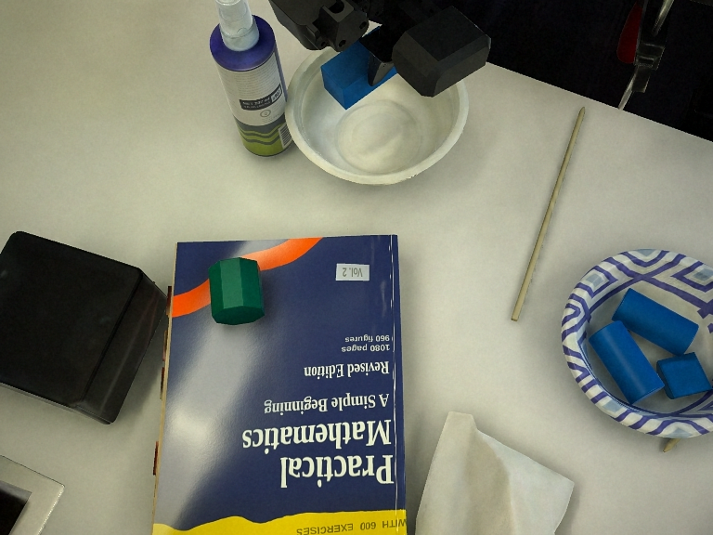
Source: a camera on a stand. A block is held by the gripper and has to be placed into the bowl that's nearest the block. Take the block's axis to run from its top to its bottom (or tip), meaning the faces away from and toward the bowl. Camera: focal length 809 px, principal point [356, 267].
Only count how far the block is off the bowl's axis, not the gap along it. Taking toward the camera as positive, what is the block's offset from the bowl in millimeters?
-7.3 mm

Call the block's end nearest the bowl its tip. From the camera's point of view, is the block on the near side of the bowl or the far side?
The far side.

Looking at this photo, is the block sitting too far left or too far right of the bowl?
It's sitting too far left.

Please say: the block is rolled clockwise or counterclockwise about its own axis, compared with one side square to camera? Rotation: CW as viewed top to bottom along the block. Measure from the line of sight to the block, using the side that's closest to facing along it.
counterclockwise

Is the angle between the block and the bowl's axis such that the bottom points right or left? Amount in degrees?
right, 1°

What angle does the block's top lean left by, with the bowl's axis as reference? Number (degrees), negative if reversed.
1
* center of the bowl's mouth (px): [375, 102]
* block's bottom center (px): [363, 78]
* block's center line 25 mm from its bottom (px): [361, 60]
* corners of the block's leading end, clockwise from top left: [324, 88], [380, 48], [402, 69], [345, 110]
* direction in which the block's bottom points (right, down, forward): [0.07, 0.37, 0.92]
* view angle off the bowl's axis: 34°
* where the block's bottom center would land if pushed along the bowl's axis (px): [364, 96]
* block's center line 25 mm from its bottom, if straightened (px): [361, 60]
